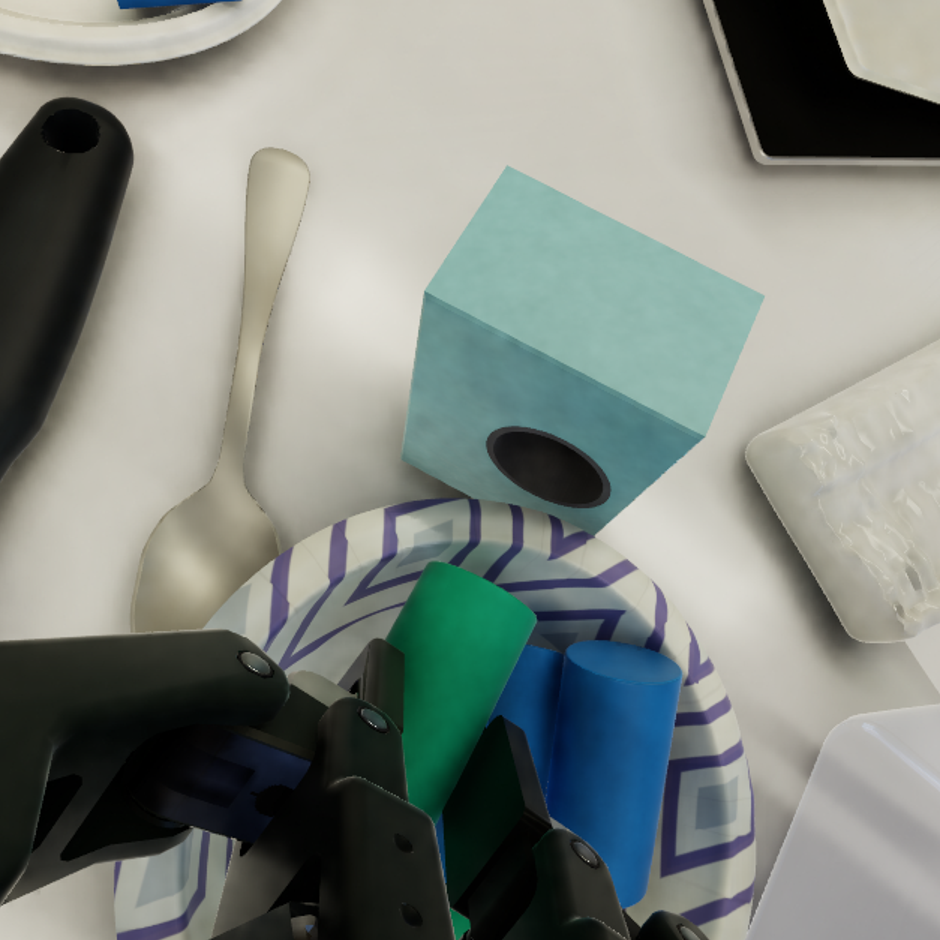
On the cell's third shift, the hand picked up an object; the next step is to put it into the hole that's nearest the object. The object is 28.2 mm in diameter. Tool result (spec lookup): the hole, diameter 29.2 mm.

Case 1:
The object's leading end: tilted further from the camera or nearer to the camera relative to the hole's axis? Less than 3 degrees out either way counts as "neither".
nearer
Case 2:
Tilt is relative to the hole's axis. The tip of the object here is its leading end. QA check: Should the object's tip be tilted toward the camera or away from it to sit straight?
The tip should be tilted 5° away from the camera.
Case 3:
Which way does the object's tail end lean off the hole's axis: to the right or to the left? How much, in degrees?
1 degree left
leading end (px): [482, 591]
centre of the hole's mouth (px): [546, 469]
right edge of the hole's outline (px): [600, 496]
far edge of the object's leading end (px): [477, 601]
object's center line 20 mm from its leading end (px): [440, 669]
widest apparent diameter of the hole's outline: 119 px
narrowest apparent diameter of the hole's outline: 55 px
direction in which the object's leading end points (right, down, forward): [0.47, -0.85, 0.25]
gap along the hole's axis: 35.2 mm
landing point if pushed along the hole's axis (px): [545, 469]
